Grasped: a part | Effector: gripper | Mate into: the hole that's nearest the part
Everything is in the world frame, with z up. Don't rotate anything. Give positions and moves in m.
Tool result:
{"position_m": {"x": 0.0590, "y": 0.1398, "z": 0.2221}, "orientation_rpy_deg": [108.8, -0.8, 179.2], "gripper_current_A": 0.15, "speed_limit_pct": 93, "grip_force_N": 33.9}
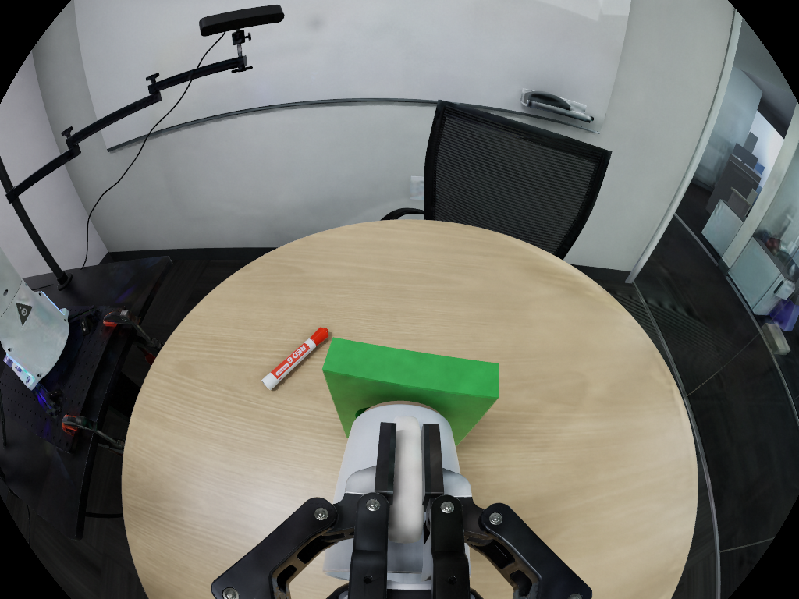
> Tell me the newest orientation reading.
[108.8, -0.8, 179.2]
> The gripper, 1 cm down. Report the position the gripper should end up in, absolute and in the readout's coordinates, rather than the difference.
{"x": 0.0590, "y": 0.1398, "z": 0.2121}
